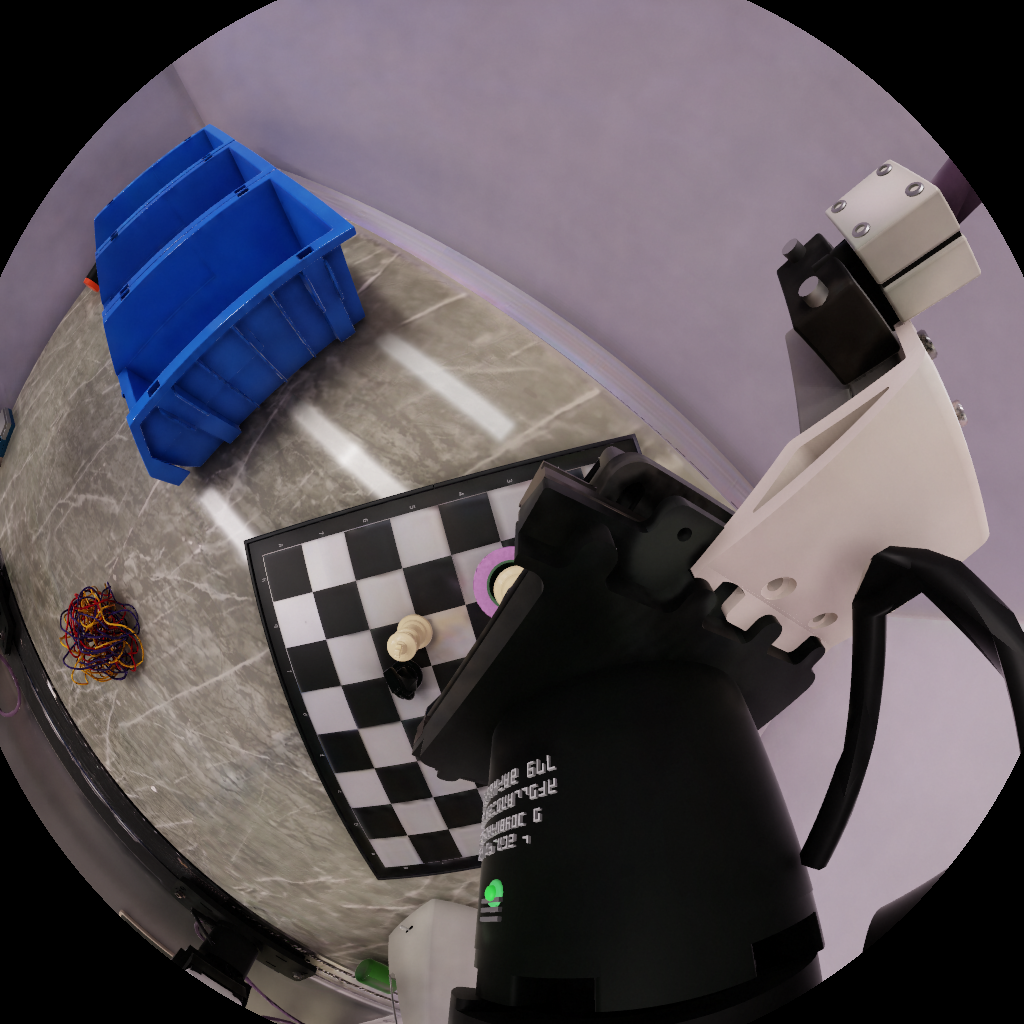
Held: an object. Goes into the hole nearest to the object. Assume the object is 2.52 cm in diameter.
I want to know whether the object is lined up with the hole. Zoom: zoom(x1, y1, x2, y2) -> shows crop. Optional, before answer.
zoom(450, 550, 550, 650)
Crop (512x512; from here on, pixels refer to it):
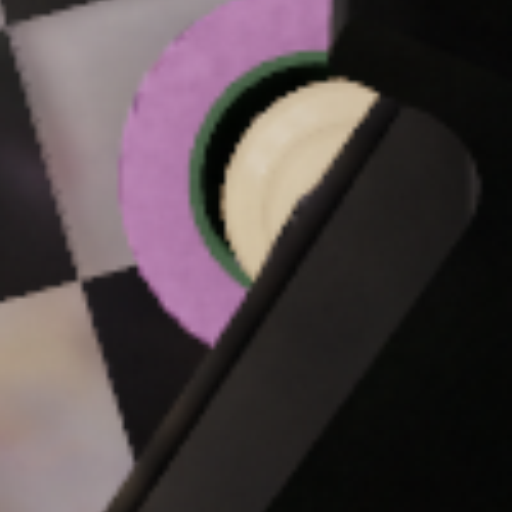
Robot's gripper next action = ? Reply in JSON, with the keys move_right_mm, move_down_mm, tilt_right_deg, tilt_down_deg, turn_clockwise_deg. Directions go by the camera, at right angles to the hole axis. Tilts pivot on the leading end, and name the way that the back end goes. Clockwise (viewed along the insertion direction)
{"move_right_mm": -0.3, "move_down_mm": -0.2, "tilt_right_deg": -5, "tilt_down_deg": -9, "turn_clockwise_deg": 0}
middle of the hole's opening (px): (319, 180)
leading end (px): (341, 194)
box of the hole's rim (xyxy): [201, 63, 436, 297]
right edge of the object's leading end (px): (458, 191)
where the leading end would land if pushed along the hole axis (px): (322, 182)
